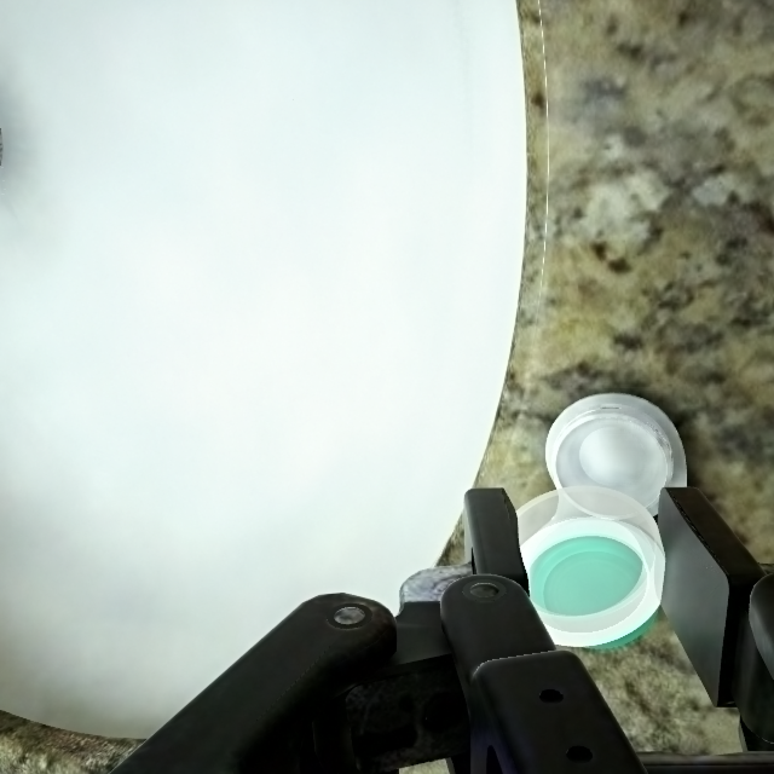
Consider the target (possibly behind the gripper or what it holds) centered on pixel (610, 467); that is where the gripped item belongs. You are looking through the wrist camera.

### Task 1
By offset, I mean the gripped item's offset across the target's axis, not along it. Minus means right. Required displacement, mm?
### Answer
-3 mm
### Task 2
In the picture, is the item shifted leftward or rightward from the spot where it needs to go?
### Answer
It's shifted leftward.
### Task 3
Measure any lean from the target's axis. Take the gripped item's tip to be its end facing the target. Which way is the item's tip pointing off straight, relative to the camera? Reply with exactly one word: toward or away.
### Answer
toward
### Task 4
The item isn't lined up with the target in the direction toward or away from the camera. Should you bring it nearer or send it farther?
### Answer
Farther
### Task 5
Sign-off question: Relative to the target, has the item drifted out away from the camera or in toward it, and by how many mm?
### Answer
In toward the camera, 1 mm
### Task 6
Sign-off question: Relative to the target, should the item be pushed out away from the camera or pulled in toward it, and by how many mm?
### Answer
Out away from the camera, 1 mm
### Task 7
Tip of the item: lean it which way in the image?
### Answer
Right
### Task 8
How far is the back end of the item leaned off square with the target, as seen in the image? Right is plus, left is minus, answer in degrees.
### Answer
17°
